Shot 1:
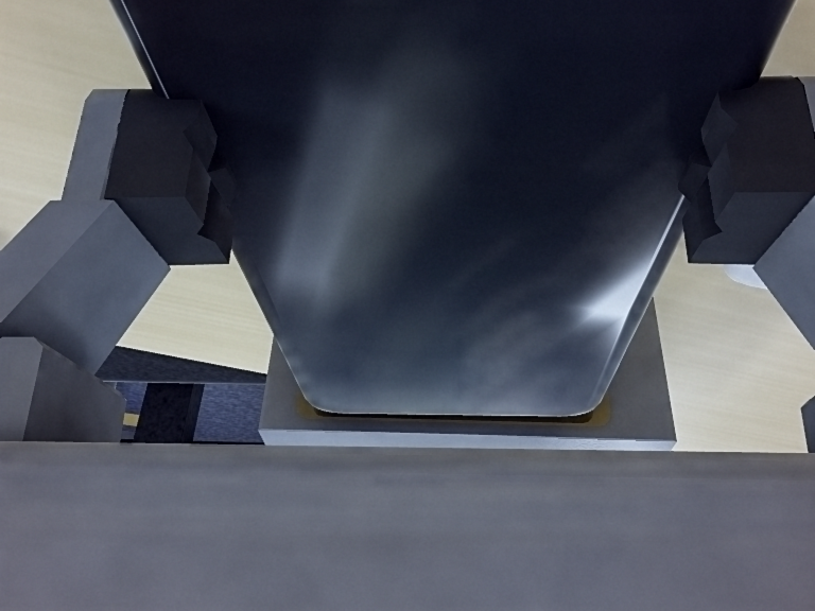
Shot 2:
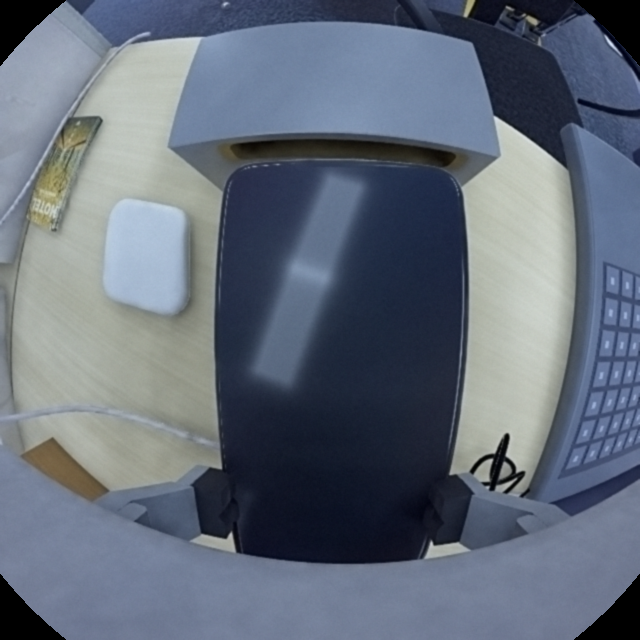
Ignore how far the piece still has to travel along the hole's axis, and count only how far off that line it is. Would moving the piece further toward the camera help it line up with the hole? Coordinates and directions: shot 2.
No
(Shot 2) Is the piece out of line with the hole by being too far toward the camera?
Yes
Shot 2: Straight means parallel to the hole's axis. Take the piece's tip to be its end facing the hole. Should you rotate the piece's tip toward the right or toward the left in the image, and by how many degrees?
Toward the right, 2°
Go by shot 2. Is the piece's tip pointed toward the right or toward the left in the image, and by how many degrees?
Toward the left, 2°
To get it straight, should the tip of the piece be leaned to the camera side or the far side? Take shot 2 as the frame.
Lean it 5° to the camera side.
